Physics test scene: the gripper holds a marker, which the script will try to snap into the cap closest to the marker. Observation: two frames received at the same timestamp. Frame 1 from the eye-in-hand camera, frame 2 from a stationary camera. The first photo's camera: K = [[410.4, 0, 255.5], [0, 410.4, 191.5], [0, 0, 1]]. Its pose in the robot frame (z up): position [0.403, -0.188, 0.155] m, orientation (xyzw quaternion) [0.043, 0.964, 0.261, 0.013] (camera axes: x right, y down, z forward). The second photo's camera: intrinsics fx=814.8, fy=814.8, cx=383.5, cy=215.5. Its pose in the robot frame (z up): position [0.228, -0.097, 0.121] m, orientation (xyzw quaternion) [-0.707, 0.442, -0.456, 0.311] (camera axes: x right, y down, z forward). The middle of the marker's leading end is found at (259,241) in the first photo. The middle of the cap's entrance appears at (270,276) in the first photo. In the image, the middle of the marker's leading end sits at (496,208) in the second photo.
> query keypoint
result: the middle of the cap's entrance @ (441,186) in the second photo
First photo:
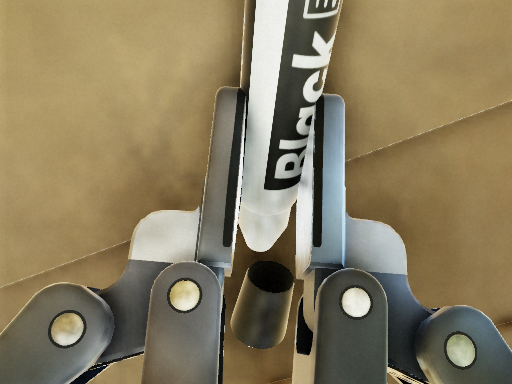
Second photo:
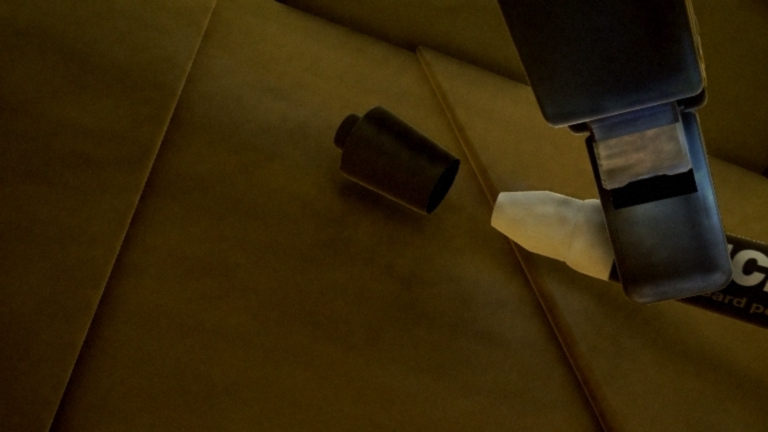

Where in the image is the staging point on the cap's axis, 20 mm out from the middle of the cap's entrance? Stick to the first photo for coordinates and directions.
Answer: (283,224)
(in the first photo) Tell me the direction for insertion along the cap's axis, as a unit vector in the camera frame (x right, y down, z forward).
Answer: [-0.17, 0.85, 0.49]
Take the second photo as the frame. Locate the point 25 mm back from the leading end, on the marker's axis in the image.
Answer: (602,239)
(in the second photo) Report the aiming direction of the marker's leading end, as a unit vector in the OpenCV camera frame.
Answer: [-0.92, -0.28, 0.28]
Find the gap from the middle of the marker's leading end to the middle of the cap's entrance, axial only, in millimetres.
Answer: 12.7
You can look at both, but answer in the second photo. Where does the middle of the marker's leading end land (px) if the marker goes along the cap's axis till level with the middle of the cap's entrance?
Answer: (450,182)
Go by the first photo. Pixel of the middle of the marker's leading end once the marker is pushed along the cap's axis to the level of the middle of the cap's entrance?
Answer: (252,273)
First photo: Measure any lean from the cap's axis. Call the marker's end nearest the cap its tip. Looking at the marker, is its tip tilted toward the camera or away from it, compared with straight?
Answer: away
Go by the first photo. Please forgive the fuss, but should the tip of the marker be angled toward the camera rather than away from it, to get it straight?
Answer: Yes
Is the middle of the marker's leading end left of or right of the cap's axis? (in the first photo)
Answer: left
